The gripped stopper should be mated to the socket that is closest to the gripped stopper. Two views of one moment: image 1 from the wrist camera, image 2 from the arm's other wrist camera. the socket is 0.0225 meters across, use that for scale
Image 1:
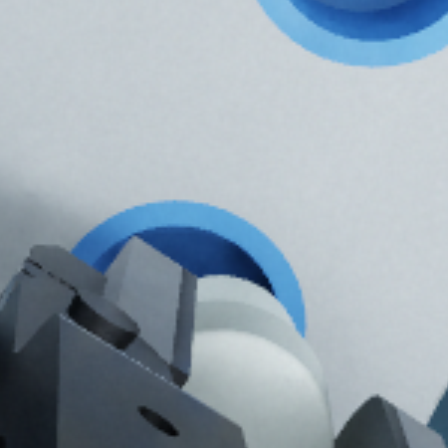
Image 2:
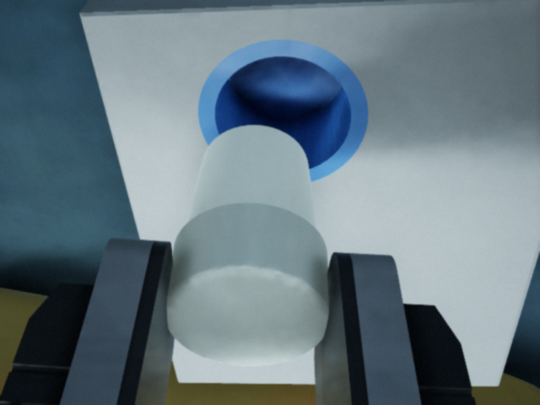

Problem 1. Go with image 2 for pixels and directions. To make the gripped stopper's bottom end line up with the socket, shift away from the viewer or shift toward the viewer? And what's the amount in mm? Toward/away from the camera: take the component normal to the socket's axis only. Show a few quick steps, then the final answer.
Image 2: leading end at [255, 164], socket at [282, 118]
Image 1: leading end at [219, 351], socket at [176, 325]
Let g be the gap along the axis, d the offset away from image 2's camera, and s the offset to the right in image 2
s ≈ -3.6 mm
In image 2 it looks 7.4 mm out along the axis: 0.53 g + 0.85 d + 0.03 s = 7.4
In image 1 it looks 2.3 mm out along the axis: 0.33 g - 0.82 d - 0.47 s = 2.3
Solving: g = 9.3 mm, d = 3.0 mm
Answer: 3.0 mm toward

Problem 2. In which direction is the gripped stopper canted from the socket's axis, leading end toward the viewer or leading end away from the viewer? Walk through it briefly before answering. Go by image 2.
If it were straight, the gripped stopper would be seen about 37° from end-on
It's seen about 40° from end-on
Its rear end leans 40 - 37 = 3° away from the viewer, so its leading end points toward the viewer
Answer: Toward

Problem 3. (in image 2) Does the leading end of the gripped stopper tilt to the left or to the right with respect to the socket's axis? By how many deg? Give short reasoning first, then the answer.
Leading end at [255, 164]
30 mm back along its center line: [246, 323]
If it were straight, that would be at [237, 313]
The difference has a component of 10.2 px to the right
At about 8.26 px/mm, that's 10.2 / 8.26 = 1.2 mm
Its rear end leans asin(1.2 / 30) = 2° that way, so its leading end points to the left
Answer: 2° left
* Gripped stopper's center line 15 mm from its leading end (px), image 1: [218, 393]
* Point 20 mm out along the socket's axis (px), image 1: [171, 392]
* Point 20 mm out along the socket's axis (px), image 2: [277, 195]
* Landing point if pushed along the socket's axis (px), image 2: [259, 131]
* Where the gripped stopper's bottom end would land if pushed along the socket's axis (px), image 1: [219, 321]

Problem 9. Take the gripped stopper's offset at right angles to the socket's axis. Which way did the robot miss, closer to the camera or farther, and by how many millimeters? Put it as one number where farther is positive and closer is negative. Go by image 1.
-0.7 mm

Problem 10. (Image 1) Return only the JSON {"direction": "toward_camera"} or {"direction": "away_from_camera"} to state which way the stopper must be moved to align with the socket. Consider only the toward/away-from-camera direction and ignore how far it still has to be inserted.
{"direction": "away_from_camera"}
